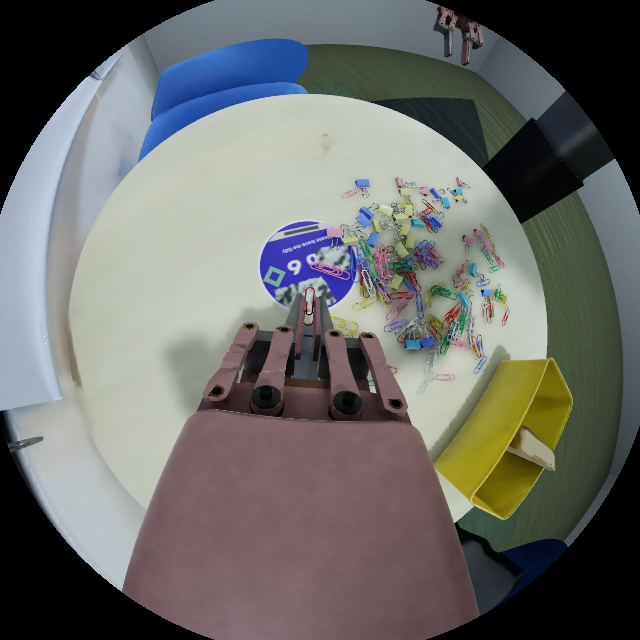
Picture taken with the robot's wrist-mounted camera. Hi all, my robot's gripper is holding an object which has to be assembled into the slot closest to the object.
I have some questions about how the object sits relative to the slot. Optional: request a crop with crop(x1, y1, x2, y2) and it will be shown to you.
crop(250, 250, 350, 350)
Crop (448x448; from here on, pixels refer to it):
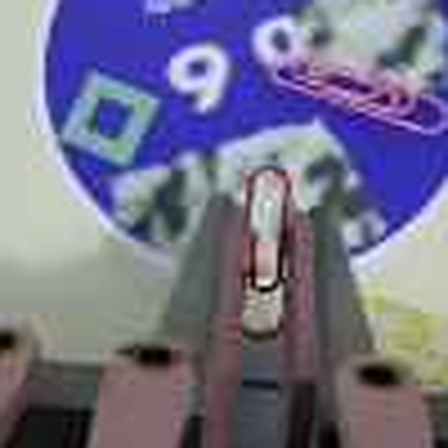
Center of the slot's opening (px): [269, 385]
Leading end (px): [259, 339]
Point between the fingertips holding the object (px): [266, 260]
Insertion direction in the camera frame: [-0.11, 0.89, 0.45]
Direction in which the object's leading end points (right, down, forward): [-0.10, 0.89, 0.45]
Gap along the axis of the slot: 10.5 mm
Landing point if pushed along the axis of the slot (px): [254, 388]

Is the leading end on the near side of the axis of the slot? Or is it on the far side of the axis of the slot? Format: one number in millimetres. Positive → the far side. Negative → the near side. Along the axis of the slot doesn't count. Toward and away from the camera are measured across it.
-1.7

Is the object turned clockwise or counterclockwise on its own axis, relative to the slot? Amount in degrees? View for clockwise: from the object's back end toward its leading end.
Unclear from this view: somewhere between 21° clockwise and 21° counterclockwise. I'd look again from closer, or from another side.

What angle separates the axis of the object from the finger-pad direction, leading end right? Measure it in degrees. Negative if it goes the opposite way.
0

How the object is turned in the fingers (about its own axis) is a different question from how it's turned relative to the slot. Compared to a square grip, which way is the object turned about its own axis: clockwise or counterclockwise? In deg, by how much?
Can't tell exactly from this view: somewhere between 4° clockwise and 38° counterclockwise. A closer look or another angle would help.
